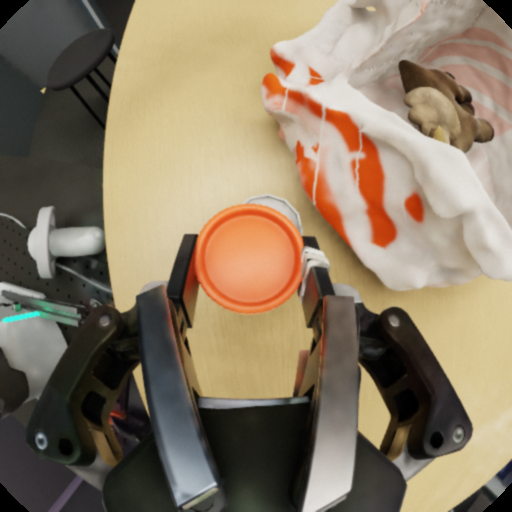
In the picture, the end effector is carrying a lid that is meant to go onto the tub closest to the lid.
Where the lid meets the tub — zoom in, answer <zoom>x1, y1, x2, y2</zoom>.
<zoom>110, 170, 370, 430</zoom>
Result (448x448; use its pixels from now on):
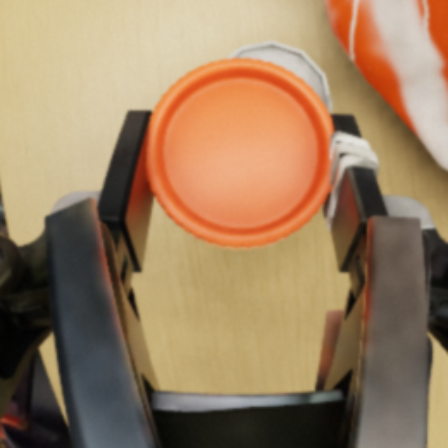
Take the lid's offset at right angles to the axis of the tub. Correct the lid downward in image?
No
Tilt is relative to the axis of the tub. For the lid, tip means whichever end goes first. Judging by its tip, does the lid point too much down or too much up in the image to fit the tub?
down
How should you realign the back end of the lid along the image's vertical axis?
Tilt it down
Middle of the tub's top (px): (269,102)
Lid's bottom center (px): (240,155)
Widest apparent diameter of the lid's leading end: 185 px
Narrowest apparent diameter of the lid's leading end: 179 px
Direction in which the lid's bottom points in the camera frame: [-0.05, 0.25, 0.97]
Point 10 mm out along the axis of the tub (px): (271,99)
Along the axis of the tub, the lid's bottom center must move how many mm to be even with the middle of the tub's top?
Hard to tell from nearly end-on: about 20 to 36 mm. A look from the side would settle it.
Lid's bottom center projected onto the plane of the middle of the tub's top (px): (241,154)
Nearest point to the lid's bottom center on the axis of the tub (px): (276,89)
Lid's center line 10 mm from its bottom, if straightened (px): (240,155)
